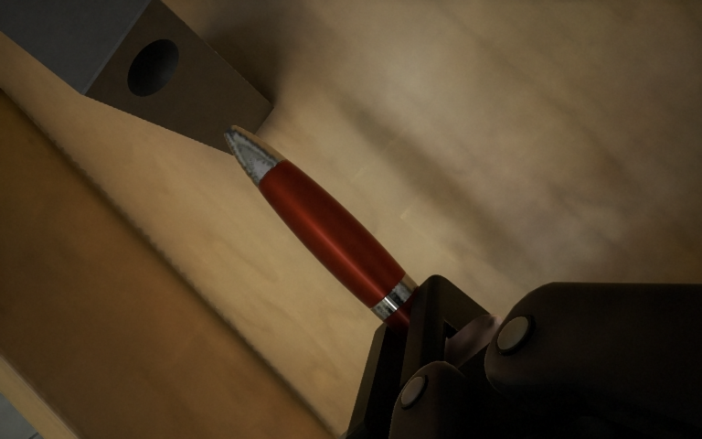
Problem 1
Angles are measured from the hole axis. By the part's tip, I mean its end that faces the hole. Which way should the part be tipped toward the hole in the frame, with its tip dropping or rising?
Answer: dropping

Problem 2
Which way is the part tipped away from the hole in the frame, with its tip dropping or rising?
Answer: rising

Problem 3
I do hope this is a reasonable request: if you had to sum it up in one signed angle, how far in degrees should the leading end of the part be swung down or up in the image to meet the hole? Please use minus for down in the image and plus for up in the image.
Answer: -8°

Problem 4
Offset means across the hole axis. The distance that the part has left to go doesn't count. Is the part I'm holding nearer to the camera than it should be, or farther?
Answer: It's farther than it should be.

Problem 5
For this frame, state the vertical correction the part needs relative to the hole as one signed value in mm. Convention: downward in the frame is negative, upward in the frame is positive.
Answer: +1 mm
